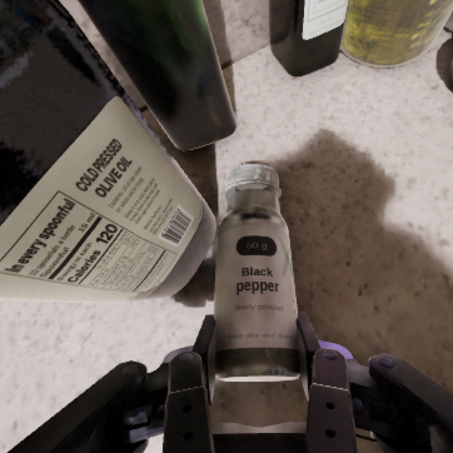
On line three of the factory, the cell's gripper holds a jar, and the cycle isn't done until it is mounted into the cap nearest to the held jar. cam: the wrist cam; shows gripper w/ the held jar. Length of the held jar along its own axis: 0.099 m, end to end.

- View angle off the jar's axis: 56 degrees
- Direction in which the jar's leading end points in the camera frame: [-0.01, -0.77, 0.63]
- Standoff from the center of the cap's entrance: 8 mm

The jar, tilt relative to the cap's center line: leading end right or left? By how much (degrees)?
1 degree right
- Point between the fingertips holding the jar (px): (257, 329)
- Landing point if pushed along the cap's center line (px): (252, 194)
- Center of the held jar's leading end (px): (252, 204)
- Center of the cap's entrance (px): (251, 195)
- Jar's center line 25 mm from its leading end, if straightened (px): (254, 239)
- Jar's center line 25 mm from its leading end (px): (253, 236)
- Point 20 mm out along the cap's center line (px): (252, 221)

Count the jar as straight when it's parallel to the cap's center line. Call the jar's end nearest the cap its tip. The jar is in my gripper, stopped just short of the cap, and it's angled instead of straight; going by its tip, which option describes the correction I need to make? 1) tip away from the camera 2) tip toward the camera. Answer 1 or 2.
2
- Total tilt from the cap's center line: 11 degrees
